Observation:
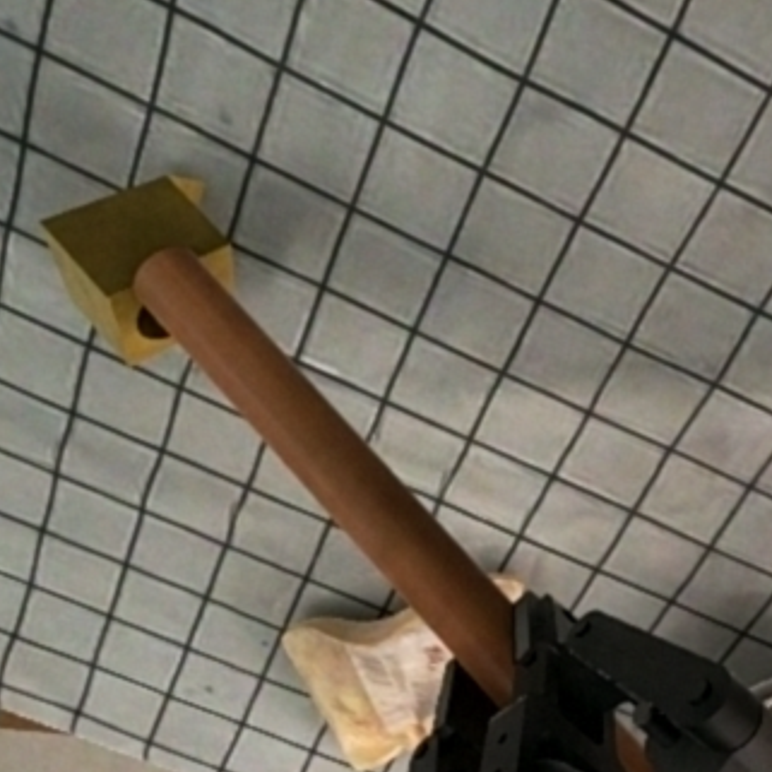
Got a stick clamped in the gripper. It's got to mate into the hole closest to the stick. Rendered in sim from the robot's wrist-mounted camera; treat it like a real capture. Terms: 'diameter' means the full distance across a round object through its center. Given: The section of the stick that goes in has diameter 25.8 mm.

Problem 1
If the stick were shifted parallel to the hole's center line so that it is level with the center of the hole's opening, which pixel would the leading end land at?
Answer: (166, 275)
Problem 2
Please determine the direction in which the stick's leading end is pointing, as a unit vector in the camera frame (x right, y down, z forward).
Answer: [-0.67, -0.72, 0.15]
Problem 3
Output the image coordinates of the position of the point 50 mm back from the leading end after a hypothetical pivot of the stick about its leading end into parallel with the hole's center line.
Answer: (253, 370)
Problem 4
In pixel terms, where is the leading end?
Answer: (166, 275)
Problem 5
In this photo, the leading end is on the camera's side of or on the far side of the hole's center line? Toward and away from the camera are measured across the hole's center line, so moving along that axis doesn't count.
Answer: camera's side
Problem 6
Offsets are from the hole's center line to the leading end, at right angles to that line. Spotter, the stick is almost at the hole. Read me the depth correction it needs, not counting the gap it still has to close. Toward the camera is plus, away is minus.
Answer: -17.9 mm
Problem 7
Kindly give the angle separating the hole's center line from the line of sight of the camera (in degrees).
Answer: 55 deg
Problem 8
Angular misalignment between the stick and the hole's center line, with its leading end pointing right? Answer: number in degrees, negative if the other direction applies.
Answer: 0
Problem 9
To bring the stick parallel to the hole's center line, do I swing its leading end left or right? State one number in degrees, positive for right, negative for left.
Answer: 0
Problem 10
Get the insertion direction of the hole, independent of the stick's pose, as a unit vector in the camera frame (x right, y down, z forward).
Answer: [-0.68, -0.72, 0.15]
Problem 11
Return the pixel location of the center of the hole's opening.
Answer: (170, 312)
